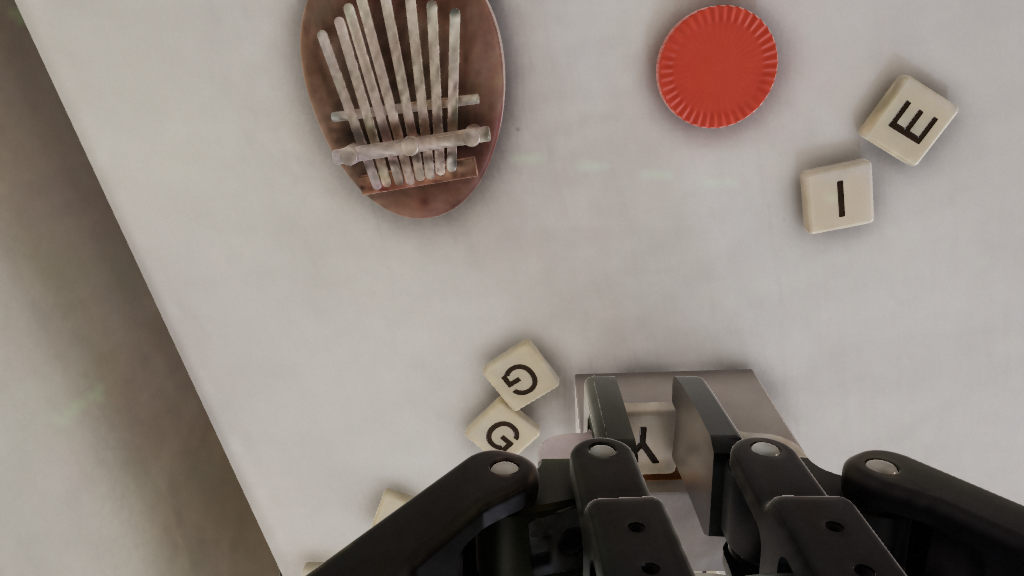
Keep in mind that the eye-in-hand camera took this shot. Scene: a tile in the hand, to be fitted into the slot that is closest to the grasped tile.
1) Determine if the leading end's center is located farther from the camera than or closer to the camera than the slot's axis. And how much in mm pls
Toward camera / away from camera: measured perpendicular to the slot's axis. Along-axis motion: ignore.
Closer, 1.8 mm

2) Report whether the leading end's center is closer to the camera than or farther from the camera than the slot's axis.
Closer

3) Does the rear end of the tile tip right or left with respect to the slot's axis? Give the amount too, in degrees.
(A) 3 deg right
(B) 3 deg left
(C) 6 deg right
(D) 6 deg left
A

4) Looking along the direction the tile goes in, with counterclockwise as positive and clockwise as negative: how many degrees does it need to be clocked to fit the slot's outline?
-5°

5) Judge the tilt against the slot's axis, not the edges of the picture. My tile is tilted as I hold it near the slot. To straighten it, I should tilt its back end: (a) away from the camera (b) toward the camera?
a
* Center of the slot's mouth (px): (652, 472)
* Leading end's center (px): (636, 470)
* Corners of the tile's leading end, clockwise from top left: (598, 466), (671, 463), (676, 475), (601, 477)
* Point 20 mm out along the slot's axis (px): (654, 405)
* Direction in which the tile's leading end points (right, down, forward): [0.01, 0.92, 0.39]
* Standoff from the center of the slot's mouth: 1.6 mm
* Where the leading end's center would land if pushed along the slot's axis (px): (636, 476)
